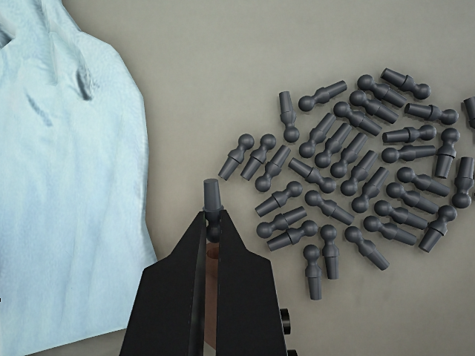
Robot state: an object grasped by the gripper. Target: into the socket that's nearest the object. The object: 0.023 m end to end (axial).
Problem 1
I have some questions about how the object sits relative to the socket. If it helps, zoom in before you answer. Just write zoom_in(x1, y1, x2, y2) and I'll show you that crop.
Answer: zoom_in(160, 180, 290, 310)
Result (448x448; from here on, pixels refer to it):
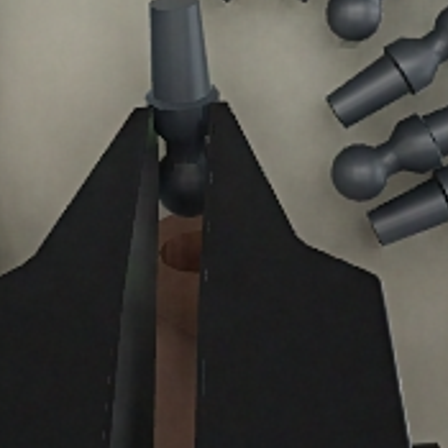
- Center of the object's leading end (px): (192, 213)
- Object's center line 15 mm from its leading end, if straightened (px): (184, 77)
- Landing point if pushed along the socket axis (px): (194, 253)
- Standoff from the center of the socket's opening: 4.6 mm
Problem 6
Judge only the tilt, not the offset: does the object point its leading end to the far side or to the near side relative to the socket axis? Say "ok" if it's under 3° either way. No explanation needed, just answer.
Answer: ok
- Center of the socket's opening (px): (199, 250)
